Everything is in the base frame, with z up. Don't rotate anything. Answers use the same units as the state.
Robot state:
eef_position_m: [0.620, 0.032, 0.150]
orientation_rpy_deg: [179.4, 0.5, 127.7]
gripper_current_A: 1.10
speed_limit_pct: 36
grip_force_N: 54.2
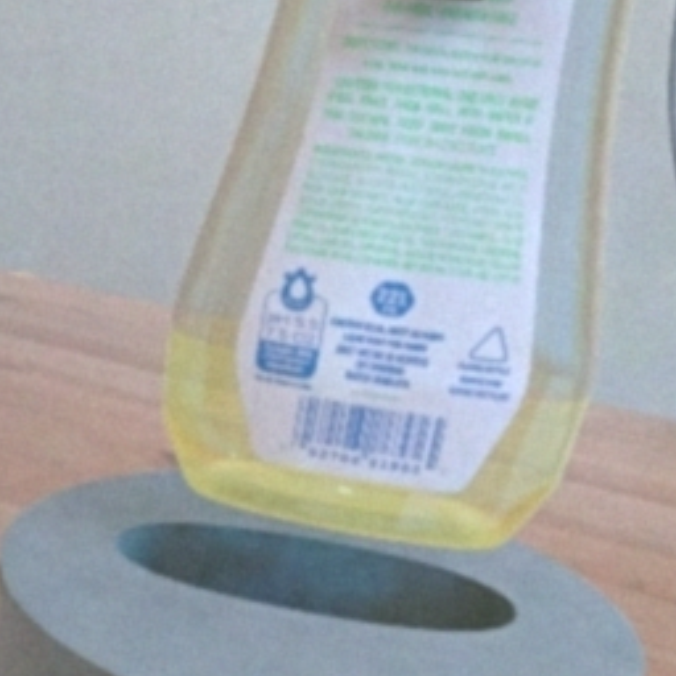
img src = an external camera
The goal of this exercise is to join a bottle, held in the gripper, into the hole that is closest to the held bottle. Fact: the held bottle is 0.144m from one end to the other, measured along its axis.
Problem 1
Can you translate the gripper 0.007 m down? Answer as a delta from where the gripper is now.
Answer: [0.000, 0.000, -0.007]
